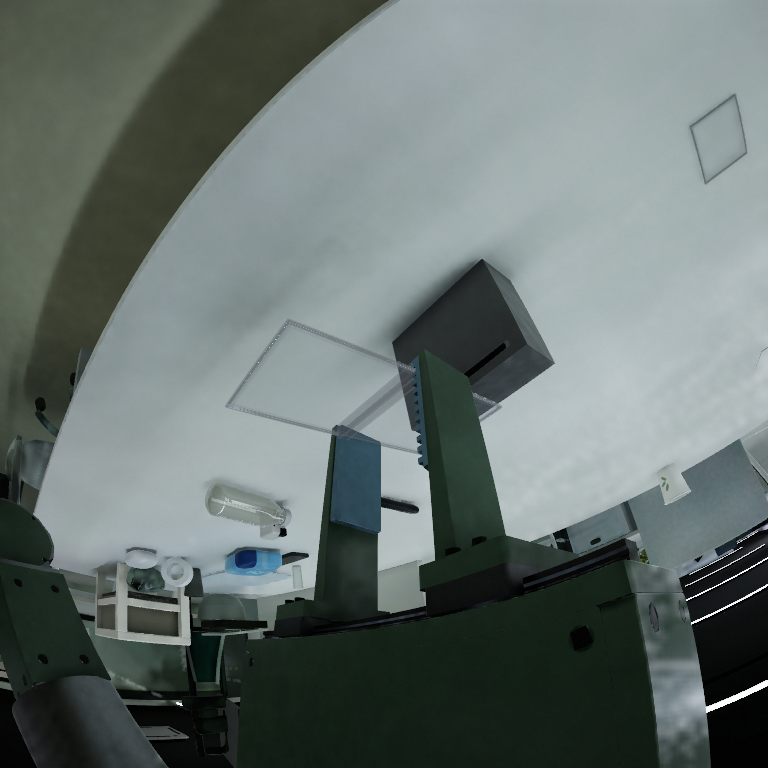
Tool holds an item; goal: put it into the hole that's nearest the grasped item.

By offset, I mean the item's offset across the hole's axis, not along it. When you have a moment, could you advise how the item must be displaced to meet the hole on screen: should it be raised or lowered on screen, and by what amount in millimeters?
Raised, 28.8 mm
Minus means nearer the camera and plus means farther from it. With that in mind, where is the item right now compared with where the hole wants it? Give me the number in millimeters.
-16.5 mm
